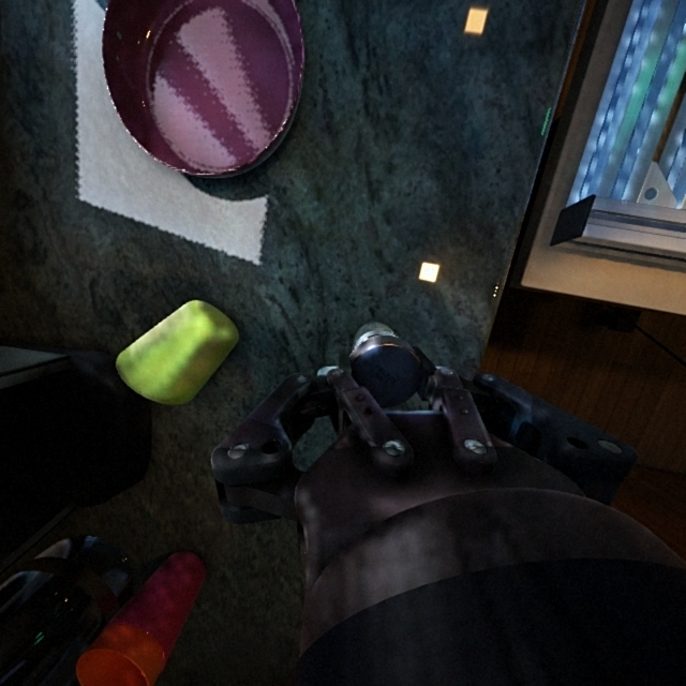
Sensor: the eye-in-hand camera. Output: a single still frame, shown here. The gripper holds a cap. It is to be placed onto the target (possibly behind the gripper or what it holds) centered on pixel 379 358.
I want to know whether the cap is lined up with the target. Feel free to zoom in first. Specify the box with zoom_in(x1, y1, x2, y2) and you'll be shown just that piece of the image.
zoom_in(310, 290, 430, 410)
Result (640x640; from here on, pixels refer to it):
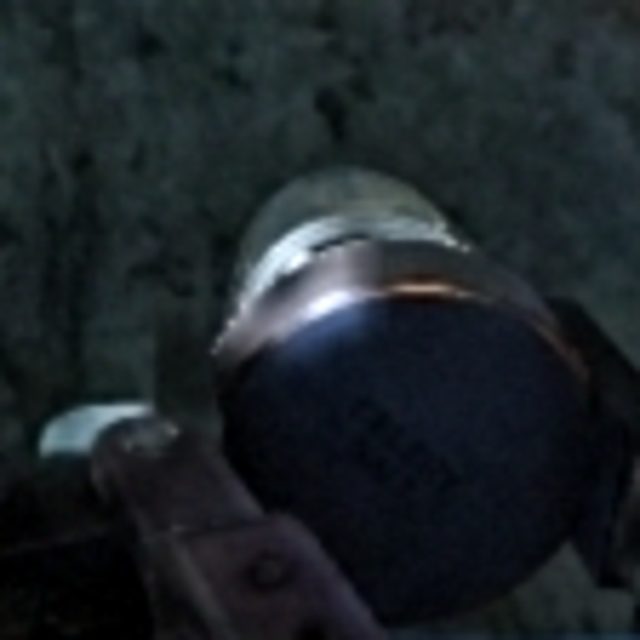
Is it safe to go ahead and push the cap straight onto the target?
No. Tilt the cap's rear end 5° left and 11° up in the image, pivoting on its leading end. Then slide it straight on.
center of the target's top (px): (370, 362)
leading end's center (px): (384, 408)
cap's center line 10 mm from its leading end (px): (398, 446)
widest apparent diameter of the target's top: 286 px
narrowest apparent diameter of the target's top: 273 px
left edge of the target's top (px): (228, 360)
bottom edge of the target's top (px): (367, 499)
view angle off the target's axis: 14°
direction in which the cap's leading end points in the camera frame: [-0.01, -0.35, 0.94]
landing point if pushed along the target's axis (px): (371, 365)
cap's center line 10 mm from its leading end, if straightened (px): (390, 431)
